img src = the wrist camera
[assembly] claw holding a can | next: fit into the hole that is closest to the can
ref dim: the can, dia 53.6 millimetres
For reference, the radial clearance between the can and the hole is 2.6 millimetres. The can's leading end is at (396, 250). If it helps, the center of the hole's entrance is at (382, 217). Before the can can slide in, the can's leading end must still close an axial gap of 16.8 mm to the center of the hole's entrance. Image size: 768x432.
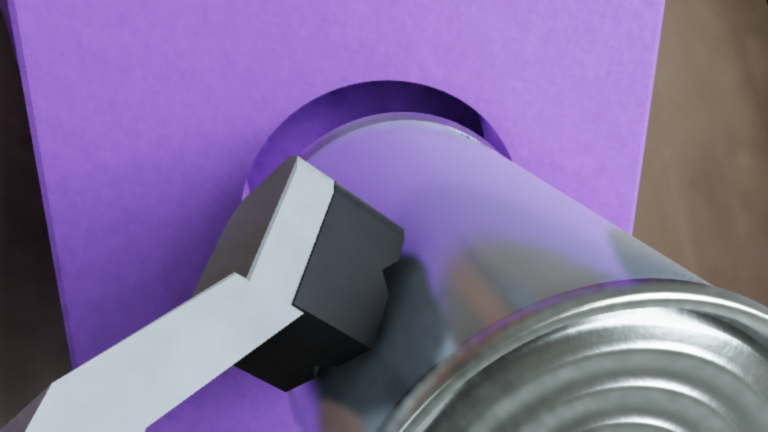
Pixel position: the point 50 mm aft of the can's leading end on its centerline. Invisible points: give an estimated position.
(481, 370)

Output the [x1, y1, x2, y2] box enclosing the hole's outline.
[240, 80, 518, 337]

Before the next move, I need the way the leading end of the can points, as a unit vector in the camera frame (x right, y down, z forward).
[-0.22, -0.28, 0.93]

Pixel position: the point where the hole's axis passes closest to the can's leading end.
(393, 253)

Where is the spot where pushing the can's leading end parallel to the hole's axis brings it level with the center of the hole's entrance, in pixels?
(385, 214)

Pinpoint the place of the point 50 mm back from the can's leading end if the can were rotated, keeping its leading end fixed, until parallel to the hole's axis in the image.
(444, 413)

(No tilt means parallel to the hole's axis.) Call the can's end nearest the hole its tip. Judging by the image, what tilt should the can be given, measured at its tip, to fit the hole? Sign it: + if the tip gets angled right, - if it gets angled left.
7°

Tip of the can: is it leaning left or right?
Left.

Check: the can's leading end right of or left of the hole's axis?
right

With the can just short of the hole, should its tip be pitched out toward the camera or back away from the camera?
Out toward the camera

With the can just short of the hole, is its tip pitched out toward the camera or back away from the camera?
Back away from the camera
